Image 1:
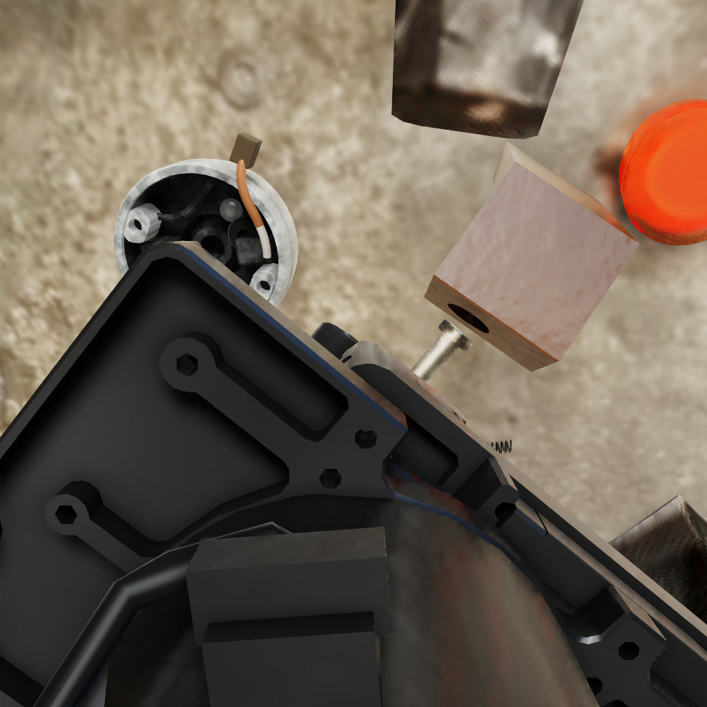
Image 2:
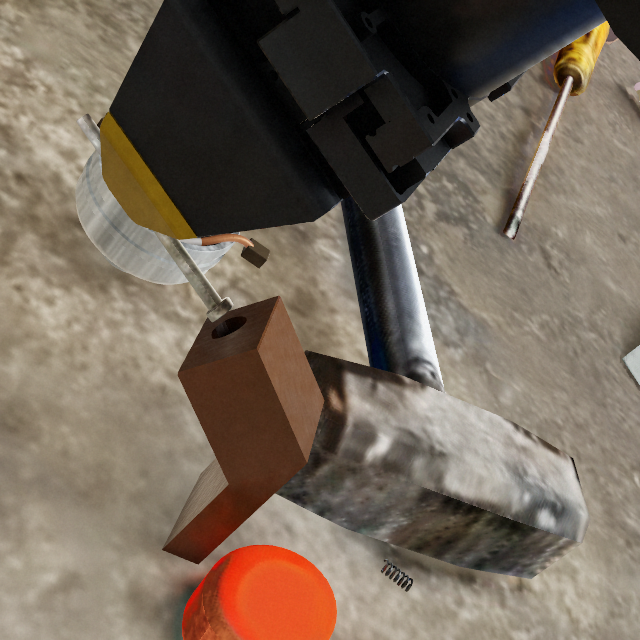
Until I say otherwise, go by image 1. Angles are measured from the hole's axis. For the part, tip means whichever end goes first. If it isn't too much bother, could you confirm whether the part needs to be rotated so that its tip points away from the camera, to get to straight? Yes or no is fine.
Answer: Yes
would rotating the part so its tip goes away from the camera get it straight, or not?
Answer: yes
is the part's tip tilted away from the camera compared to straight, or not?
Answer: no
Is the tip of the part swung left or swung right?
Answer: It's swung right.
